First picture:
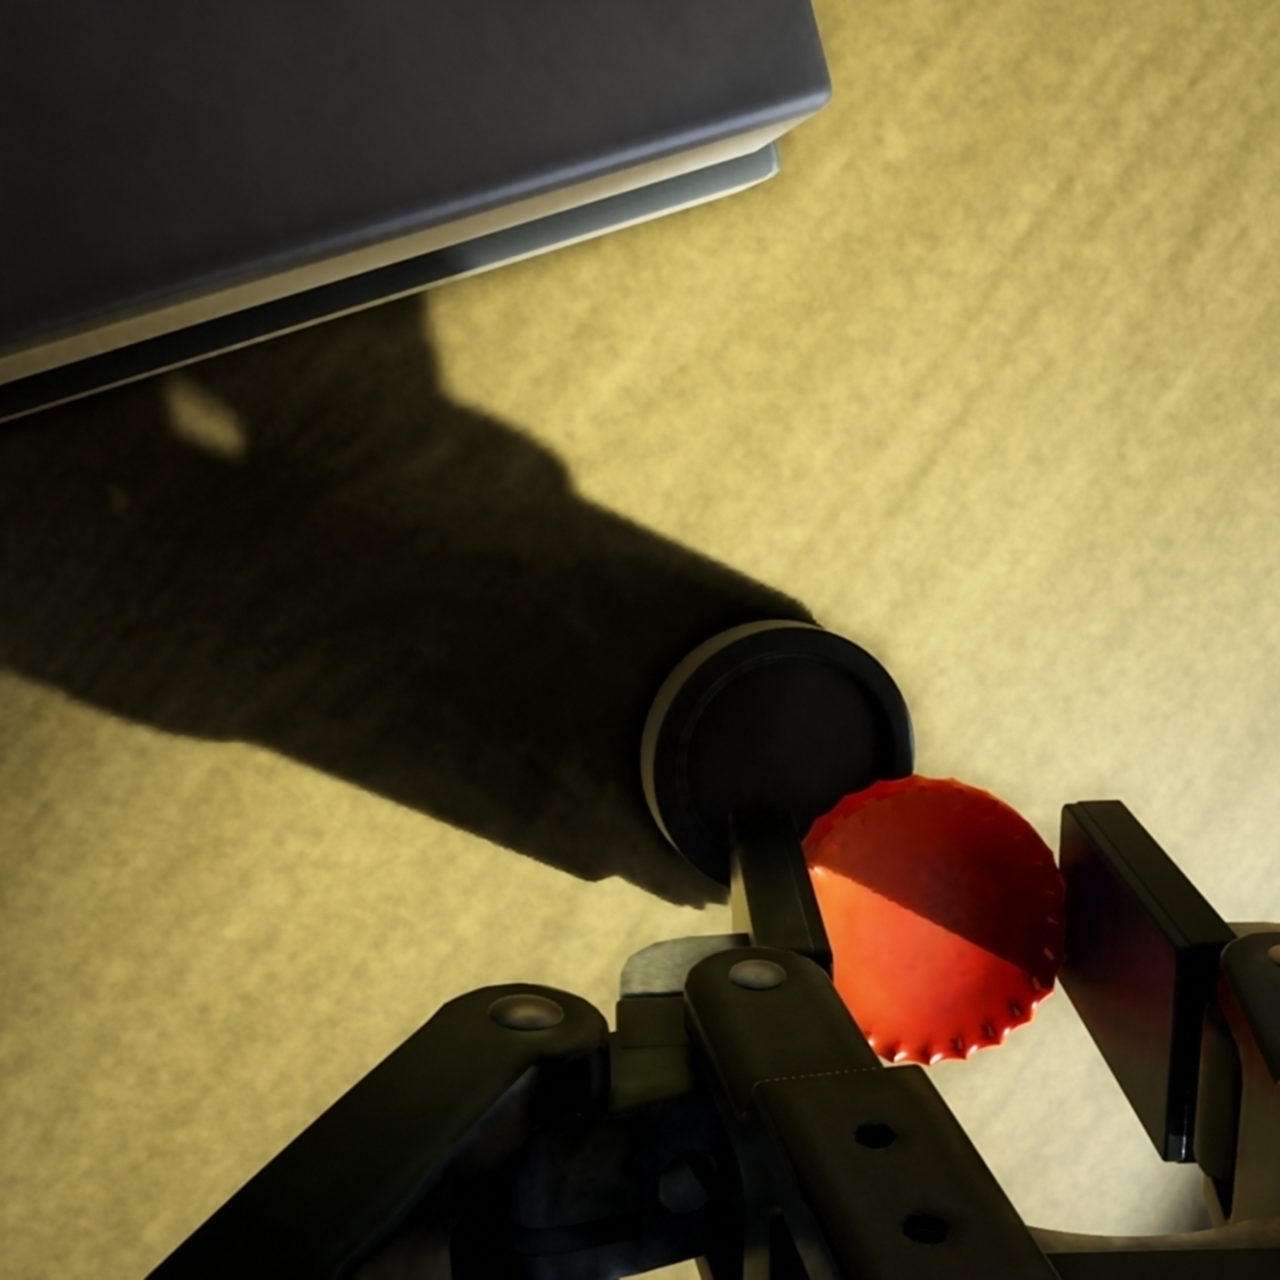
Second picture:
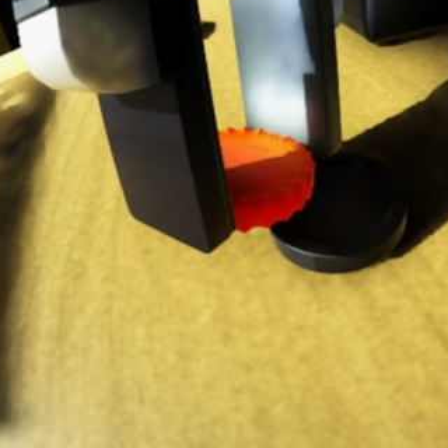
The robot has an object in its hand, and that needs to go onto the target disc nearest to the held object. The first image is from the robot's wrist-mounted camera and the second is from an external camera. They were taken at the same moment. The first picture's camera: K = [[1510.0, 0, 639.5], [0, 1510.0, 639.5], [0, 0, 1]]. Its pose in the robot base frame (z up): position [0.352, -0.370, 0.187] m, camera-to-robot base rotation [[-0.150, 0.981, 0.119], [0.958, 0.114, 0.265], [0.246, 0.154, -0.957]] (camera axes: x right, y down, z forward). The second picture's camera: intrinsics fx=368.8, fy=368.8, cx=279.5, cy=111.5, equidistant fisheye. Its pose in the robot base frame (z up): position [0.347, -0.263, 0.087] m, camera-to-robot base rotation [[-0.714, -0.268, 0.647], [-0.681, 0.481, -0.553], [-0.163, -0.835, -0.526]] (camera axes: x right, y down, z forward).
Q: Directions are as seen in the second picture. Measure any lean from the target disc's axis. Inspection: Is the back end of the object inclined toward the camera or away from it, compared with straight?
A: The back end is inclined 9° away from the camera.
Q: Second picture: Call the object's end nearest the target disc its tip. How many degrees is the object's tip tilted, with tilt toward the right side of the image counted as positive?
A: -10°
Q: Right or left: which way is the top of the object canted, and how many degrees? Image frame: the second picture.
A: Right, 10 degrees
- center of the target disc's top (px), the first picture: x=788, y=764
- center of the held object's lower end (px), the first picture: x=916, y=910
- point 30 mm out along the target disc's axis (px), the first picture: x=894, y=837
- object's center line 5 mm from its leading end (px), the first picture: x=925, y=924
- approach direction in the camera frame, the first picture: [-0.25, -0.15, 0.96]
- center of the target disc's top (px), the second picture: x=335, y=197
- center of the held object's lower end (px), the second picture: x=236, y=185
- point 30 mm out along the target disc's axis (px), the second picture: x=321, y=76
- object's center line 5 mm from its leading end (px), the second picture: x=234, y=164
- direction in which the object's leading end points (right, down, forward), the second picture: [0.01, 0.93, 0.38]
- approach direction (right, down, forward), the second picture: [0.16, 0.83, 0.53]
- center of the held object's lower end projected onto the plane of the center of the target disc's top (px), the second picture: x=245, y=212
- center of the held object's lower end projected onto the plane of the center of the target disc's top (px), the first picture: x=886, y=887
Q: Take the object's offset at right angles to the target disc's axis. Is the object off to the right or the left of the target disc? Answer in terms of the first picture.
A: It's off to the right.
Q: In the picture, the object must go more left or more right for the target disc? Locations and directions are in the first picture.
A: More left
